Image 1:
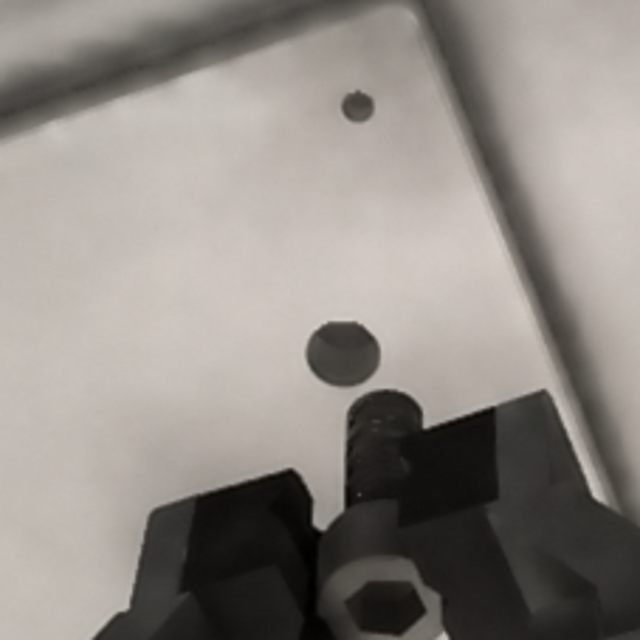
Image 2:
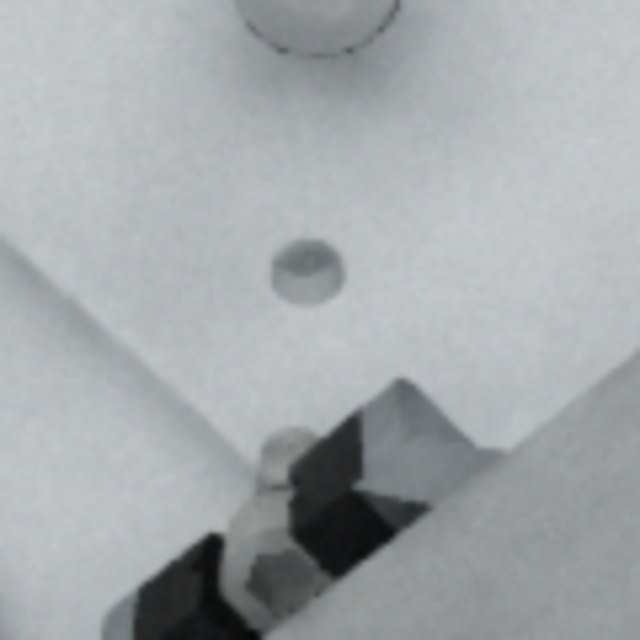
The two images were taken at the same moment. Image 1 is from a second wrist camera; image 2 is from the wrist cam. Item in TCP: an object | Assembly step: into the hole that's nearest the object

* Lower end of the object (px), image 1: (384, 417)
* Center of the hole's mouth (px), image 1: (343, 354)
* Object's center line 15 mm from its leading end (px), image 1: (385, 512)
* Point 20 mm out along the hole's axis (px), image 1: (332, 442)
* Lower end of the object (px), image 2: (295, 460)
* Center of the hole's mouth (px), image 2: (307, 274)
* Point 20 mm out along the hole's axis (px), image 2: (318, 351)
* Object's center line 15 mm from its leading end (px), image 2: (290, 521)
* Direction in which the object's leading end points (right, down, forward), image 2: [0.10, -0.46, 0.88]
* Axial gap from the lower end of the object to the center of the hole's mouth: 27 mm
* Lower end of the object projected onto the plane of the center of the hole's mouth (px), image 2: (284, 345)
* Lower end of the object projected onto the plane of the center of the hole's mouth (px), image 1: (394, 297)
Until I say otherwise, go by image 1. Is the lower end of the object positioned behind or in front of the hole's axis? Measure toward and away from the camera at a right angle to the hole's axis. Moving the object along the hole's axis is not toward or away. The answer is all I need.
In front
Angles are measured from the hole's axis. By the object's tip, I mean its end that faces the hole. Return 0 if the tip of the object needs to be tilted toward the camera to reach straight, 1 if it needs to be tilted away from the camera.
1
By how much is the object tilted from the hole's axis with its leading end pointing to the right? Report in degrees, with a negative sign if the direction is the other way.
-3
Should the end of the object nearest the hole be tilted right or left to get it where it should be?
right
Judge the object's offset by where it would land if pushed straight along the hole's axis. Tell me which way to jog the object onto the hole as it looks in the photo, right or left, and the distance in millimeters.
Left, 5 millimeters
